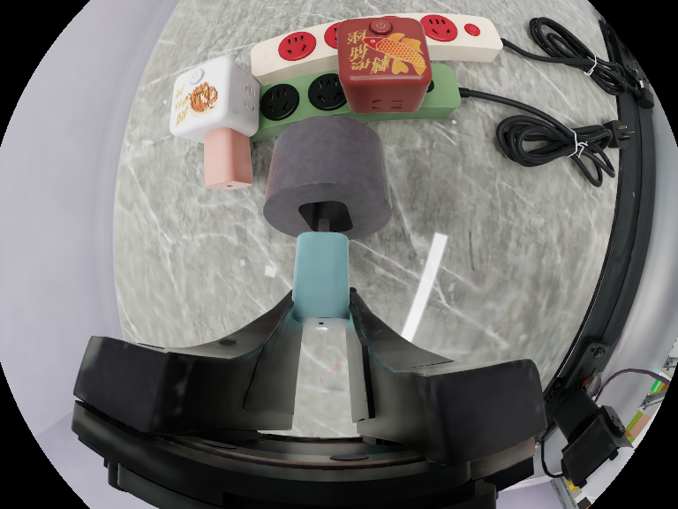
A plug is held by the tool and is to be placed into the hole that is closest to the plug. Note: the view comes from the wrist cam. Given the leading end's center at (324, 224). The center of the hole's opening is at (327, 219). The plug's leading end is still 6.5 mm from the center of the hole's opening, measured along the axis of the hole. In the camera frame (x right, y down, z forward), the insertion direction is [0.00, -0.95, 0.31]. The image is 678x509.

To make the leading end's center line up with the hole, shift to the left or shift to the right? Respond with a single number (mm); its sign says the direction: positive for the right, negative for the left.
1.8
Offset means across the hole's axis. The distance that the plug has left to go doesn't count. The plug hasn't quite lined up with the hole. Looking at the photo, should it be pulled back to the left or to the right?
It should be pulled back to the right.
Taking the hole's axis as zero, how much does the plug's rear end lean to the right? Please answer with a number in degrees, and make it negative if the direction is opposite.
-0.8
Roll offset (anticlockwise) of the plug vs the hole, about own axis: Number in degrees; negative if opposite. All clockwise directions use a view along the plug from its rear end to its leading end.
-12.6
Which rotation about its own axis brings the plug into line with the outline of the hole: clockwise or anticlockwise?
Anticlockwise
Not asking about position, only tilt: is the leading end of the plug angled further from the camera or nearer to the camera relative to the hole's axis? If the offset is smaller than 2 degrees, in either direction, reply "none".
Further
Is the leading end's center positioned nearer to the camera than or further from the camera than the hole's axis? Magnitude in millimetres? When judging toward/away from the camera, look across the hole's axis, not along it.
5.8 mm nearer
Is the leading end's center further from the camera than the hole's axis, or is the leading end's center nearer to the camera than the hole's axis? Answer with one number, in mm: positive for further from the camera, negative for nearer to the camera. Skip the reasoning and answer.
-5.8
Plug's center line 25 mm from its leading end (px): (322, 263)
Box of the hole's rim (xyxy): [298, 200, 353, 232]
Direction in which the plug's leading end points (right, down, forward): [0.01, -0.92, 0.39]
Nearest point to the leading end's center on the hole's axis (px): (327, 228)
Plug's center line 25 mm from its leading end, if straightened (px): (323, 264)
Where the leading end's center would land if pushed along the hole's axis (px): (324, 214)
